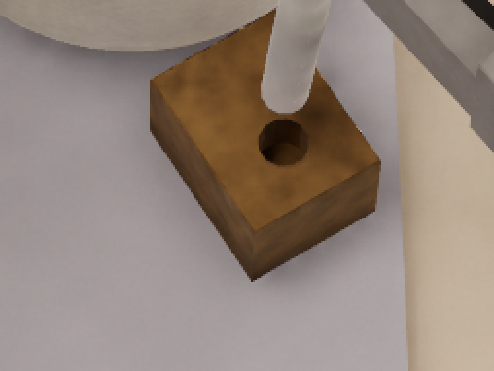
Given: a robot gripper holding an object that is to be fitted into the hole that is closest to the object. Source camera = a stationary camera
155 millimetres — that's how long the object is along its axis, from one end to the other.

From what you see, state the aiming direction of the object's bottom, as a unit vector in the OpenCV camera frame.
[0.03, 0.34, 0.94]
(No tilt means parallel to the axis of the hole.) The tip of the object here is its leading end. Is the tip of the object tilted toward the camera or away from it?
away
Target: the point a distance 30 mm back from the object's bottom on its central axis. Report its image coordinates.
(298,28)
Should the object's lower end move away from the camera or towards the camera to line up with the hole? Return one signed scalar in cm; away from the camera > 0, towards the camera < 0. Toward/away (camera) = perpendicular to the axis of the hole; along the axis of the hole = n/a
-0.27
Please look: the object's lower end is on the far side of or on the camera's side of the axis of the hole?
far side
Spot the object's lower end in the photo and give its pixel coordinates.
(284,94)
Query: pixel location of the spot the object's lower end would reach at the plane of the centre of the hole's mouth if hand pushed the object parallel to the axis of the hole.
(281,127)
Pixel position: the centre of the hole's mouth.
(283,142)
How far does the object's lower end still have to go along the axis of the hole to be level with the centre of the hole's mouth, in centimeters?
1.42 cm
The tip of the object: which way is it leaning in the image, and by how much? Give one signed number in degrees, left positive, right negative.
3°
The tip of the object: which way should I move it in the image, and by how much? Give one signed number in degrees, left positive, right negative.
-3°
